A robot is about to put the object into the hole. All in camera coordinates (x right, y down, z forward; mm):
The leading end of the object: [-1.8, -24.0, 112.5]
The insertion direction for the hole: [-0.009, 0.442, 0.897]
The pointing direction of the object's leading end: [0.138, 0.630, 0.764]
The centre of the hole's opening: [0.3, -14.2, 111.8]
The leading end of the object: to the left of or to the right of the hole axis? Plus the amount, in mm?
2.2 mm left
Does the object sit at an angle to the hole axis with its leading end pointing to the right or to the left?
right
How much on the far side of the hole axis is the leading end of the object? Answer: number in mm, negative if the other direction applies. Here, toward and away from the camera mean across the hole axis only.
9.1
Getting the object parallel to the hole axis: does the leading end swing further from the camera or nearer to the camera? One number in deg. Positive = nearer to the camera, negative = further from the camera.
-13
